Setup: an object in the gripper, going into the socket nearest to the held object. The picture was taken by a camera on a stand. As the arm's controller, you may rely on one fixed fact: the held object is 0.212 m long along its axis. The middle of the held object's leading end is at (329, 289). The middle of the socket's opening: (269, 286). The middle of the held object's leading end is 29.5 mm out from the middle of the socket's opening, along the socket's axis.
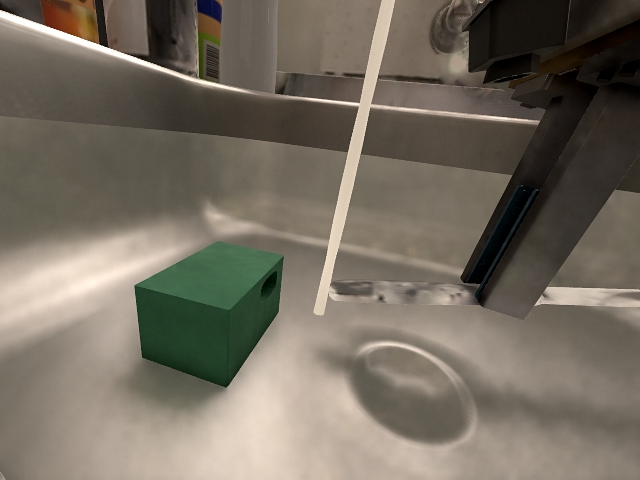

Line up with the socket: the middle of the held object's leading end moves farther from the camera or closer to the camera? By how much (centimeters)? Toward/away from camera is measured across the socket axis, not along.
0.97 cm closer
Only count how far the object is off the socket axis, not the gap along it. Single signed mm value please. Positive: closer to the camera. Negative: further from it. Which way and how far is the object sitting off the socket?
-9.7
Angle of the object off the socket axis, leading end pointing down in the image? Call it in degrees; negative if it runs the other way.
11
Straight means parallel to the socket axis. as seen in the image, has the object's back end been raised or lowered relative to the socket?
it's been raised.
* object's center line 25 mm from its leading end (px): (378, 291)
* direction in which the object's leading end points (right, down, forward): [-0.99, -0.01, 0.14]
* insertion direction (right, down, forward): [-0.97, -0.19, 0.18]
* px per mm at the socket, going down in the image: 2.0
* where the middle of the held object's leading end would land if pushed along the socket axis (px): (277, 277)
